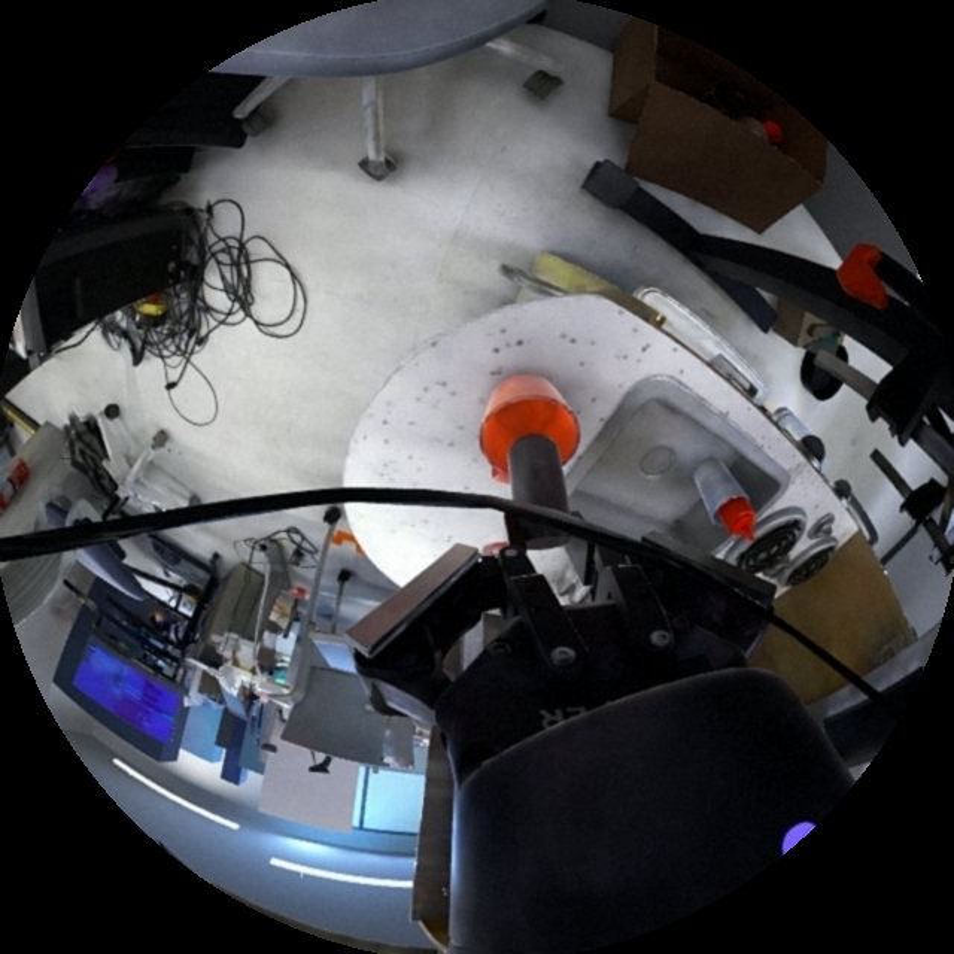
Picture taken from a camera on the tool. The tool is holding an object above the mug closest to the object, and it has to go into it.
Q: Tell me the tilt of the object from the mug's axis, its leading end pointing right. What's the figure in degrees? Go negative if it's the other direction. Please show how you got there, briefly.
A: Leading end at (532, 446)
50 mm back along its center line: (544, 534)
If it were straight, that would be at (541, 515)
The difference has a component of 1.0 px right
At about 2.17 px/mm, that's 1.0 / 2.17 = 0.5 mm
Its rear end leans asin(0.5 / 50) = 1° that way, so its leading end points left
Answer: -1
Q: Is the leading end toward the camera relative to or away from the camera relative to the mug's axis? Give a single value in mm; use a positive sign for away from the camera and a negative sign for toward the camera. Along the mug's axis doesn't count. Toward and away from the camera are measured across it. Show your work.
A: Leading end at (532, 446), mug at (530, 440)
Gap along the axis ≈ 4.6 mm
Pushed straight in, it lands at (531, 440)
Its miss has a component of 0.4 px away from the camera
Scale that way ≈ 1.44 px/mm
Offset = 0.4 / 1.44 = 0.3 mm
Answer: 0.3
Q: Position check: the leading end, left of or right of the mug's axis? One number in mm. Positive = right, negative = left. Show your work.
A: Leading end at (532, 446), mug at (530, 440)
Gap along the axis ≈ 4.6 mm
Pushed straight in, it lands at (531, 440)
Its miss has a component of 1.1 px right
Scale that way ≈ 1.79 px/mm
Offset = 1.1 / 1.79 = 0.6 mm
Answer: 0.6
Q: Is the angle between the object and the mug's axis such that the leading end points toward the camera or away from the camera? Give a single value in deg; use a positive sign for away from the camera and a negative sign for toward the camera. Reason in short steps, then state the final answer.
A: If it were straight, the object would be seen about 38° from end-on
It's seen about 59° from end-on
Its rear end leans 59 - 38 = 21° away from the camera, so its leading end points toward the camera
Answer: -21
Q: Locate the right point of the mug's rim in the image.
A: (577, 434)
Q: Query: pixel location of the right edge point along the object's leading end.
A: (554, 442)
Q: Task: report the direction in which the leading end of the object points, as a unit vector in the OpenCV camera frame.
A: [-0.05, -0.89, 0.46]
